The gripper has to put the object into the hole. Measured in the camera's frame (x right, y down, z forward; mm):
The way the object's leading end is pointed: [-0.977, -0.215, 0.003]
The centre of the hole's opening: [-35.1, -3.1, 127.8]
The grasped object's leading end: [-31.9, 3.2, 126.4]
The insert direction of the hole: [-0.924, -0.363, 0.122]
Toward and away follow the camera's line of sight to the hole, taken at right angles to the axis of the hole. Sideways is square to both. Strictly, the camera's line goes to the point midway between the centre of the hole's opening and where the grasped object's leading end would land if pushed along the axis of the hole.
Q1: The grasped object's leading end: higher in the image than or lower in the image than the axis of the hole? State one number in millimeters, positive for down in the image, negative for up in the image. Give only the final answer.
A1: 4.7

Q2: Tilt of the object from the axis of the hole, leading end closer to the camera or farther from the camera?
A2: closer

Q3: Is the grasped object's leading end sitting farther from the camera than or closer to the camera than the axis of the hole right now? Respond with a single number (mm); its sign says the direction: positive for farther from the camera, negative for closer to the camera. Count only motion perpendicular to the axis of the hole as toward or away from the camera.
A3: -0.2

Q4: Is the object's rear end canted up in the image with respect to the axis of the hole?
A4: yes
